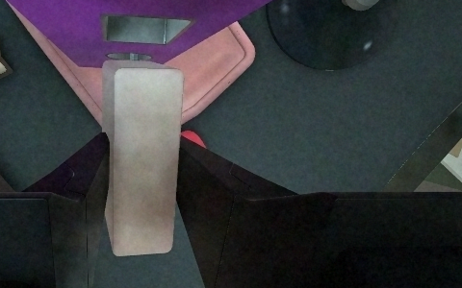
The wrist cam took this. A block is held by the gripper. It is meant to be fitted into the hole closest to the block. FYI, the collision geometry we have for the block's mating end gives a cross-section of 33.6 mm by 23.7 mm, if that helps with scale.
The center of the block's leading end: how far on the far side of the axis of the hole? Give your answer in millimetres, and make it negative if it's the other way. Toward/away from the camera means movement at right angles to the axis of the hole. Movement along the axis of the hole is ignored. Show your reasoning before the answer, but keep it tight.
Leading end at (138, 62), hole at (141, 32)
Gap along the axis ≈ 10.9 mm
Pushed straight in, it lands at (139, 33)
Its miss has a component of 1.1 px farther from the camera
Scale that way ≈ 0.67 px/mm
Offset = 1.1 / 0.67 = 1.6 mm
So: +1.6

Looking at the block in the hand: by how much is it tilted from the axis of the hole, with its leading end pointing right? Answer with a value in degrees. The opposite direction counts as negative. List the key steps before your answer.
Leading end at (138, 62)
50 mm back along its center line: (133, 182)
If it were straight, that would be at (131, 195)
The difference has a component of 1.5 px right
At about 2.52 px/mm, that's 1.5 / 2.52 = 0.6 mm
Its back end leans asin(0.6 / 50) = 1° that way, so its leading end points left
So: -1

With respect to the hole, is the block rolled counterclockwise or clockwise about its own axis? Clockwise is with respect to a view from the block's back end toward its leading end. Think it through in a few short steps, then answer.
Across its leading end, its midline runs from (108, 62) to (166, 63)
Matched to the hole, that would run from (108, 62) to (168, 63)
So it's rolled about 9° clockwise
So: clockwise

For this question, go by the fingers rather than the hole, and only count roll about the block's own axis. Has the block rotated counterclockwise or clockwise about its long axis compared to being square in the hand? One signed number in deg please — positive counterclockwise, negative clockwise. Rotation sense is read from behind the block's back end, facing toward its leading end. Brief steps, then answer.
Across its leading end, its midline runs from (108, 62) to (166, 63)
Square in the fingers, that would run from (108, 62) to (168, 63)
So it's rolled about 9° clockwise
So: -9

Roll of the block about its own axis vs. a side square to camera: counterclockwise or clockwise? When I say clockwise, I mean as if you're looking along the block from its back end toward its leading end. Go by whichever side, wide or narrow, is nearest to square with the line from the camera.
clockwise

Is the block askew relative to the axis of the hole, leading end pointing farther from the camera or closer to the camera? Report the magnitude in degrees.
12° closer

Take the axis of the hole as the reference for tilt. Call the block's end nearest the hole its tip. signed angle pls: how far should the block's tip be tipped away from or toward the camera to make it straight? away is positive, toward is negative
+12°

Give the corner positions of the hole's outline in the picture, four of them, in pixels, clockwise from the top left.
(105, 14), (192, 20), (166, 44), (106, 40)
